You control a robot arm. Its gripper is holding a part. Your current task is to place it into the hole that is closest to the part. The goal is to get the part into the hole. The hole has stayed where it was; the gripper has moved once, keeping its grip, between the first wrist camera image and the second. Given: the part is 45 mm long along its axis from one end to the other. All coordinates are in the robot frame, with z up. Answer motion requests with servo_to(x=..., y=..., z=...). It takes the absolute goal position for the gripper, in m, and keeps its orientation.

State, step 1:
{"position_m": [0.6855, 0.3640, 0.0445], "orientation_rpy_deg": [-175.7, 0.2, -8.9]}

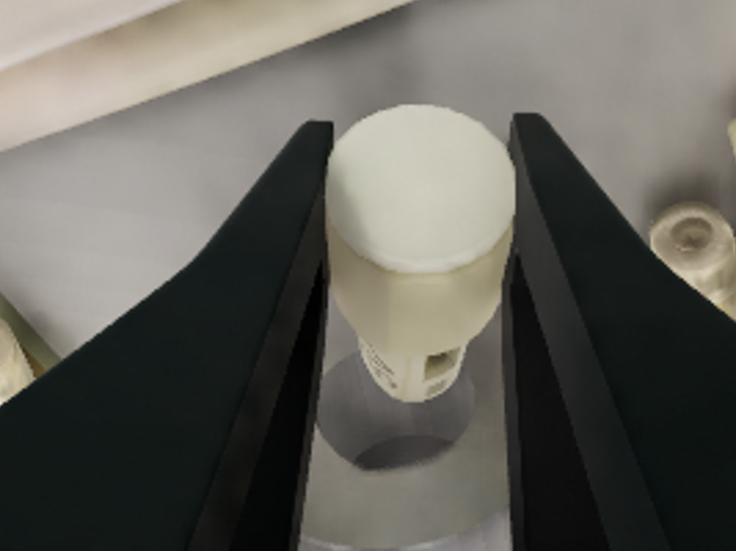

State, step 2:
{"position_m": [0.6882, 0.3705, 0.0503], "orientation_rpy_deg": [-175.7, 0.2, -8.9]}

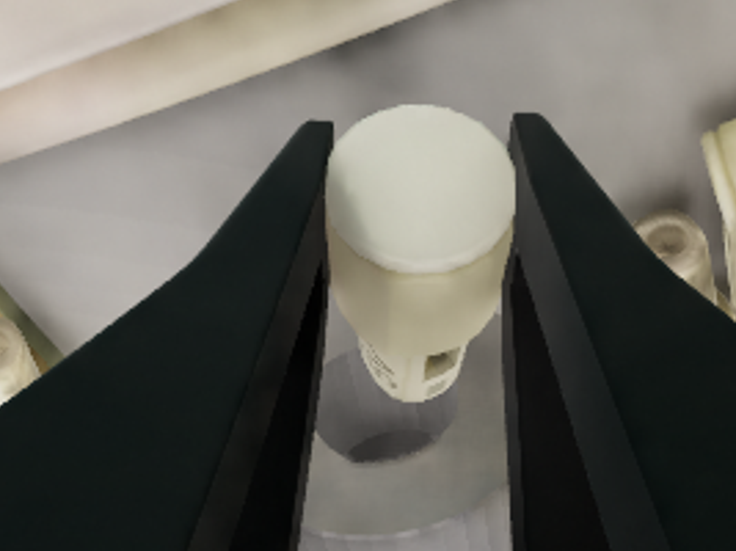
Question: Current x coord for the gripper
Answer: 0.6882 m
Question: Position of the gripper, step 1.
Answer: [0.6855, 0.3640, 0.0445]
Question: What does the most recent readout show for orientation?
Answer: [-175.7, 0.2, -8.9]
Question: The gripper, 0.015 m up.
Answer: servo_to(x=0.6882, y=0.3705, z=0.0653)
